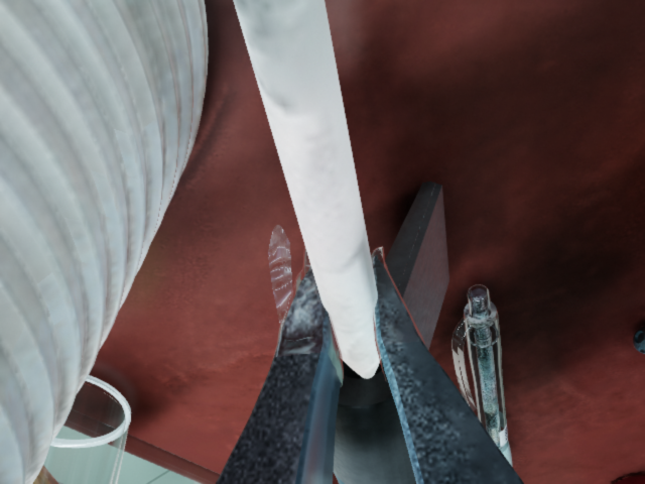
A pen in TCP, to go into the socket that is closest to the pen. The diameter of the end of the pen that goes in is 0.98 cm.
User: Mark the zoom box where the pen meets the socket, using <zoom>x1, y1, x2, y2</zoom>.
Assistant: <zoom>230, 240, 450, 460</zoom>
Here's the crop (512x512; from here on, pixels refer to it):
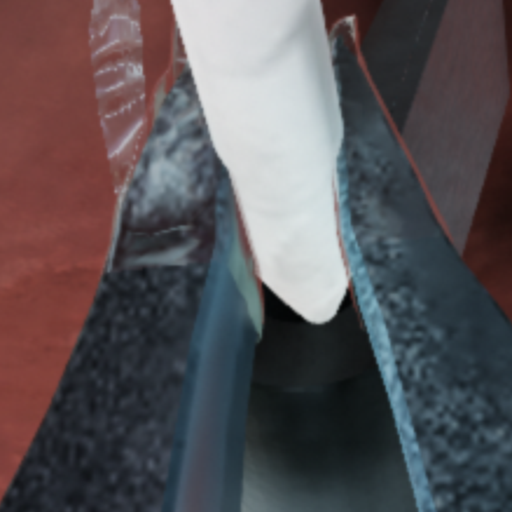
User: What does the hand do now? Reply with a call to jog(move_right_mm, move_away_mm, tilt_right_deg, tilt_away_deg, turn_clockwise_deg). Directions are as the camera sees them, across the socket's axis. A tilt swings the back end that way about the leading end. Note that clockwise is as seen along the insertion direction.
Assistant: jog(-0.5, 6.5, 1, 9, 0)
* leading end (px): (318, 305)
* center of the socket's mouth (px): (304, 264)
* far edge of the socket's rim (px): (292, 211)
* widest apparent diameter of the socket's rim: 139 px
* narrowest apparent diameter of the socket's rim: 112 px
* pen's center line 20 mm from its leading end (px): (291, 188)
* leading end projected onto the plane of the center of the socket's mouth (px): (321, 320)
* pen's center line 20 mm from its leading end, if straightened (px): (287, 158)
